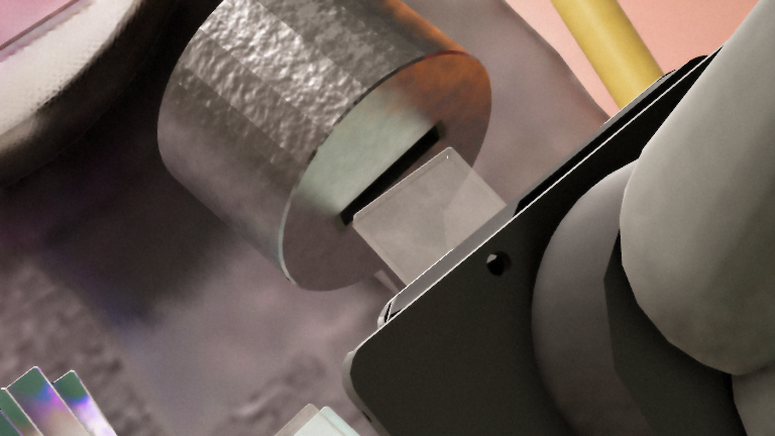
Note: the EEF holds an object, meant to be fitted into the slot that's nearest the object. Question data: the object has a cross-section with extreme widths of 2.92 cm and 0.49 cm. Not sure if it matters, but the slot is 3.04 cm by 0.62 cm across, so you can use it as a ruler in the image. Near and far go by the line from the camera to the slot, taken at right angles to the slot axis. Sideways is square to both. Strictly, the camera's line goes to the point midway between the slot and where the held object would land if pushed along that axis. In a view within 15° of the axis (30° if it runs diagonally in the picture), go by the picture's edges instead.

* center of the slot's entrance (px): [390, 175]
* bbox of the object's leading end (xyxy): [350, 144, 450, 225]
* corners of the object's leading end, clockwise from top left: [351, 215], [450, 144], [448, 155], [350, 225]
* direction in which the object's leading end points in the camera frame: [-0.65, -0.70, 0.31]
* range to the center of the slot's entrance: 41.5 cm
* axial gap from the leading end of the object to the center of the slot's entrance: 3.7 mm
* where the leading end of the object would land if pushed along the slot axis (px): [389, 175]

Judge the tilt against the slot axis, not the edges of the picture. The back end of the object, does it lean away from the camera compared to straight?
Yes

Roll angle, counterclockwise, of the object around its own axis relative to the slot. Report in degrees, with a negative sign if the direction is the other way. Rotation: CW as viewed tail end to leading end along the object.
-9
